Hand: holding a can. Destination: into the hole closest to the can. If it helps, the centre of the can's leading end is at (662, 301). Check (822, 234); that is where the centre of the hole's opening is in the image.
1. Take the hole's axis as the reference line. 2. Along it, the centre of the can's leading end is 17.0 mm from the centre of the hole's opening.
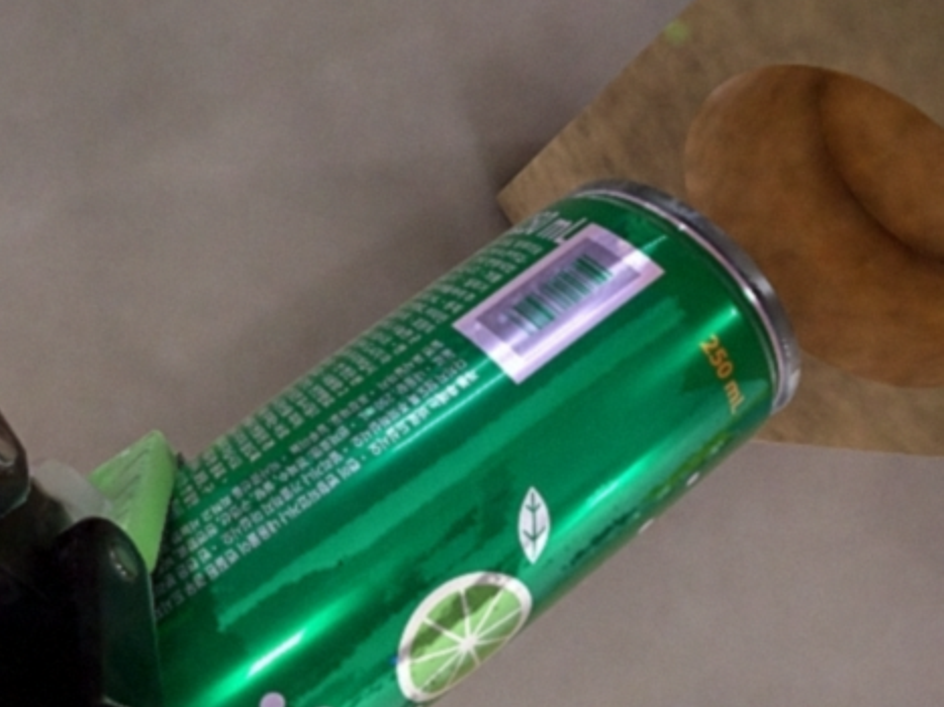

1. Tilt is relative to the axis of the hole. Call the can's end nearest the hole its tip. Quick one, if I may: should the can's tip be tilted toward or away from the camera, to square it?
Toward

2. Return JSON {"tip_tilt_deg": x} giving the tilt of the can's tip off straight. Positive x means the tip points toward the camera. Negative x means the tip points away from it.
{"tip_tilt_deg": -5}

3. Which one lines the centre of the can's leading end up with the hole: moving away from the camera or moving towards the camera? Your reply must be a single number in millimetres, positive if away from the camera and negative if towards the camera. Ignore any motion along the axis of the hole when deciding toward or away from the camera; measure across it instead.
-18.1

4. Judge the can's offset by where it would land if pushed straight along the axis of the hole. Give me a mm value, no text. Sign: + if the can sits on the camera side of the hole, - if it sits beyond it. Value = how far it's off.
-18.1
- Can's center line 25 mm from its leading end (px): (555, 384)
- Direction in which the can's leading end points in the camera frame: [0.80, -0.58, 0.13]
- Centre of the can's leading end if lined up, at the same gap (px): (729, 293)
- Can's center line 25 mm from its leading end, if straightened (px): (544, 376)
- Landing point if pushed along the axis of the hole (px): (742, 251)
